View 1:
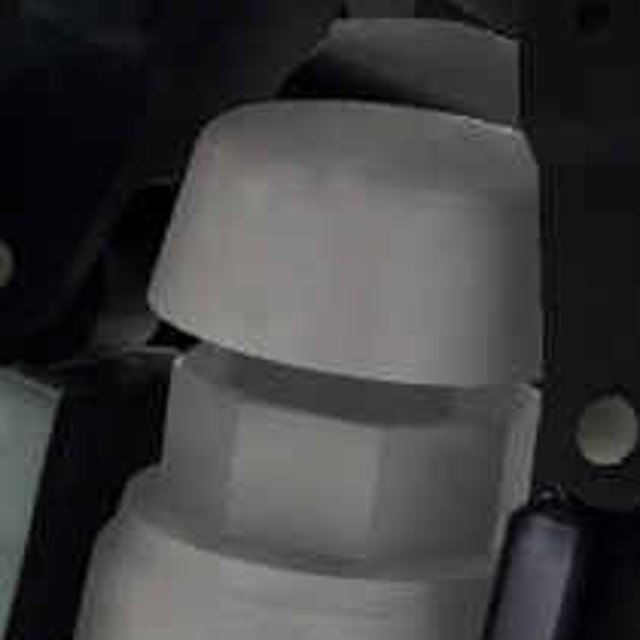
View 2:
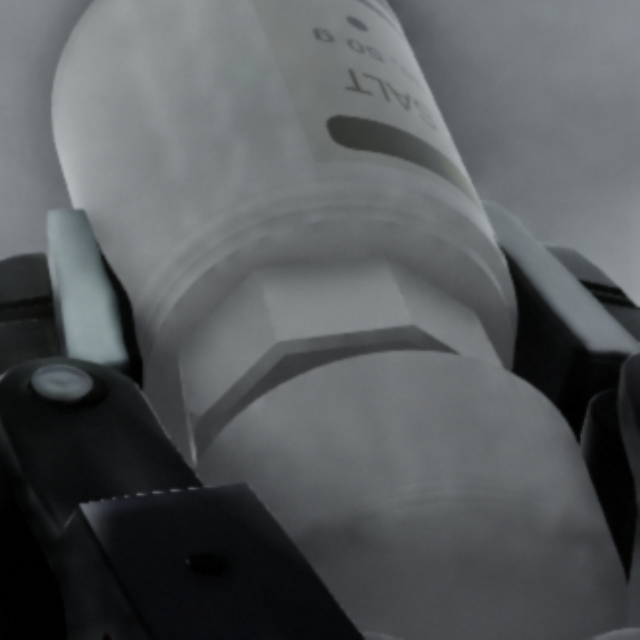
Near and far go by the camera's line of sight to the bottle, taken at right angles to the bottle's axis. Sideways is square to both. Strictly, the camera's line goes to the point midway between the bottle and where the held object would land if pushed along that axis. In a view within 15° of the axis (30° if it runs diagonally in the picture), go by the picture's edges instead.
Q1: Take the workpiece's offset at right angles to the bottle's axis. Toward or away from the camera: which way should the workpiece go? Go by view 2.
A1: Toward the camera
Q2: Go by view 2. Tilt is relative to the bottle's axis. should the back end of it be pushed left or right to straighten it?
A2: left
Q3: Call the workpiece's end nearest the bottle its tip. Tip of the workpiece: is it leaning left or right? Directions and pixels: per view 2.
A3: Left.
